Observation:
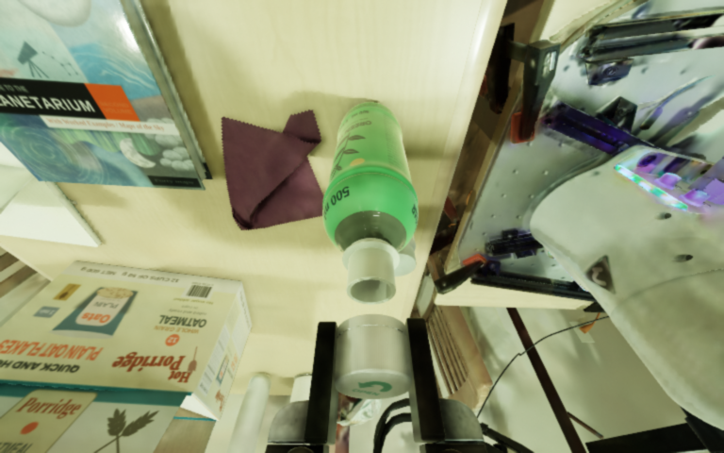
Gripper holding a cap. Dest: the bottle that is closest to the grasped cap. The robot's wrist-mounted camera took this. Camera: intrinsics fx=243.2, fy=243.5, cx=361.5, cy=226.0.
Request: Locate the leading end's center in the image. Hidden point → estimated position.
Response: (372, 332)
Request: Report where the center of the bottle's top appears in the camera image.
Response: (371, 292)
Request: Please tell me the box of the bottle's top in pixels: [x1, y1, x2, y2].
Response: [346, 277, 396, 304]
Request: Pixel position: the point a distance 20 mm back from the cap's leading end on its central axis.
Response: (373, 385)
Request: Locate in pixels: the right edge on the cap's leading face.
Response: (407, 332)
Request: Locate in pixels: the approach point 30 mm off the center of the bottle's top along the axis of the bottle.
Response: (371, 355)
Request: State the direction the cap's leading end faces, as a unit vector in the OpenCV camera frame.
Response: [0.00, -0.63, 0.77]
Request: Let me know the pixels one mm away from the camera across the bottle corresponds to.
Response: 1.1
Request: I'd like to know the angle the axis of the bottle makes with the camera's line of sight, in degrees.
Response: 58 degrees
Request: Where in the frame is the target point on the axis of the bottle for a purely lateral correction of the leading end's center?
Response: (371, 335)
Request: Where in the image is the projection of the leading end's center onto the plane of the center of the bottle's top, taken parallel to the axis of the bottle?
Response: (371, 289)
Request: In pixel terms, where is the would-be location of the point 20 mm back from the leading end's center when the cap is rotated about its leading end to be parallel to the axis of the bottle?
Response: (372, 386)
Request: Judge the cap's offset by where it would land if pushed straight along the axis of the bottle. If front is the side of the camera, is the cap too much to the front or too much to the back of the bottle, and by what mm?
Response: Too much to the front, 2 mm.
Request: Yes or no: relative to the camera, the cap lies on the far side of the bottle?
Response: No
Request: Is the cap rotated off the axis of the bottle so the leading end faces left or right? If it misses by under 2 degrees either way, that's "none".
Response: none
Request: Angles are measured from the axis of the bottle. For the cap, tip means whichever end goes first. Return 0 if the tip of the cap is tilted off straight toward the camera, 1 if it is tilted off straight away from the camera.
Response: 1
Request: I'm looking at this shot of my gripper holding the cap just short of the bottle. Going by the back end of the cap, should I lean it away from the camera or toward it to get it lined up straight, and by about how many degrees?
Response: Away from the camera, 3°
